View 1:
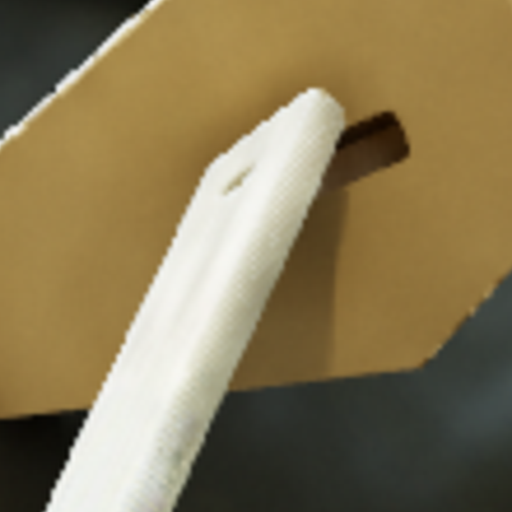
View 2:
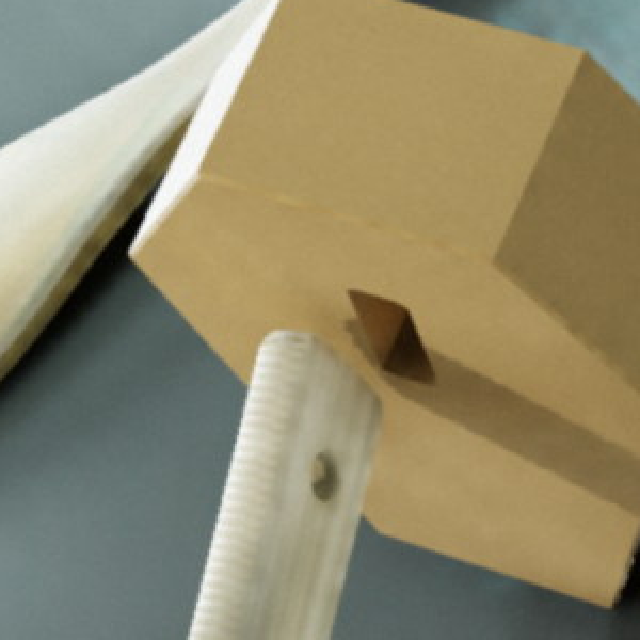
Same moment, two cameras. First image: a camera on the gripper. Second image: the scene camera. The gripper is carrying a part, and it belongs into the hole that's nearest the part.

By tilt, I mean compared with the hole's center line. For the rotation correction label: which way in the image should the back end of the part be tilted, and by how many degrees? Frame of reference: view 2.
Left, 8.6°
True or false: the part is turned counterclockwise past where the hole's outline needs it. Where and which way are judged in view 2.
True
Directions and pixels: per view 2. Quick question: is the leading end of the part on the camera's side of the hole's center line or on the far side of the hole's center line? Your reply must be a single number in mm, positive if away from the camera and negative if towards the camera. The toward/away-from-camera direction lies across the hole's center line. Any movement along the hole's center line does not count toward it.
6
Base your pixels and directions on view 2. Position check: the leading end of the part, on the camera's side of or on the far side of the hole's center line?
far side
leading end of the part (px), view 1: [278, 137]
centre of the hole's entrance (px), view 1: [327, 164]
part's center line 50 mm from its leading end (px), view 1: [185, 321]
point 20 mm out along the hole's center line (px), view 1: [290, 217]
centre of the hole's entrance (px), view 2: [394, 339]
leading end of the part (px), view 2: [329, 358]
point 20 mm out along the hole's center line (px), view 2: [333, 476]
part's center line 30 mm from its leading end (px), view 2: [271, 574]
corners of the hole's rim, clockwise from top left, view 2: [344, 286], [406, 304], [441, 389], [382, 371]
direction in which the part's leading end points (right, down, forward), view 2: [0.23, -0.90, 0.38]
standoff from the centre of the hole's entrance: 4 mm
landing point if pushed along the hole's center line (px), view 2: [341, 333]
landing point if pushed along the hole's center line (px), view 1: [285, 128]
